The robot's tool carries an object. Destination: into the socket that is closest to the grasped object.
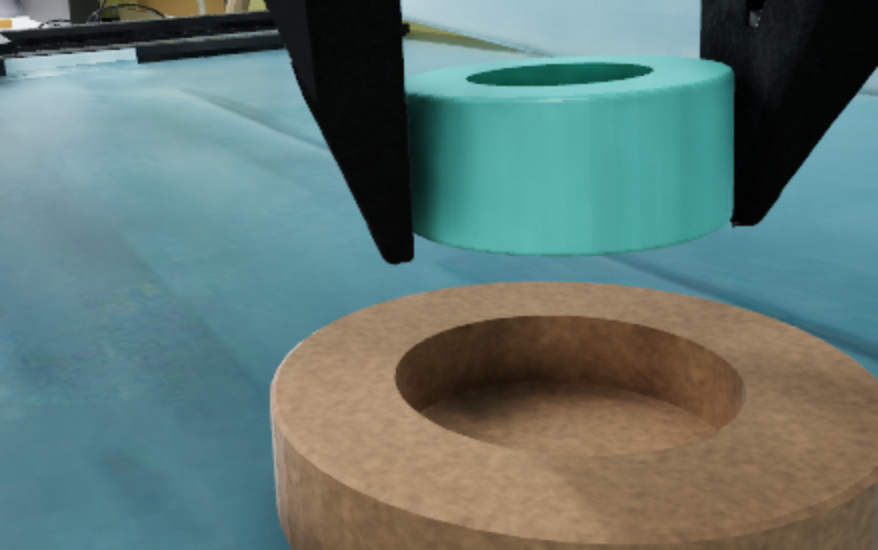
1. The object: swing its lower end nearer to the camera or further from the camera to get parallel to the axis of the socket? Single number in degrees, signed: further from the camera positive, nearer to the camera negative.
1
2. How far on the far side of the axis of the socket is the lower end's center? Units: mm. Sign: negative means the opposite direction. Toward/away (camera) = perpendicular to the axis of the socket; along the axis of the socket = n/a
2.3
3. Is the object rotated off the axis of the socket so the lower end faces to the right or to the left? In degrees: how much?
right, 1°
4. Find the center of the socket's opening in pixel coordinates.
(563, 374)
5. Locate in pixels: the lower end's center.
(561, 213)
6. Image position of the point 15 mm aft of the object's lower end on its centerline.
(558, 103)
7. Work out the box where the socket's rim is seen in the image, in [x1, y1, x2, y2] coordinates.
[394, 315, 745, 455]
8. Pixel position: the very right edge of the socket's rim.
(744, 383)
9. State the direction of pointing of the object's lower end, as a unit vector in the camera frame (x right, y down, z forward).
[0.08, 0.97, 0.21]
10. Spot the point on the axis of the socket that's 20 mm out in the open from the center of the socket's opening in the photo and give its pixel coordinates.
(563, 235)
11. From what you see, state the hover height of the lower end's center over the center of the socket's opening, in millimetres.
22.5 mm
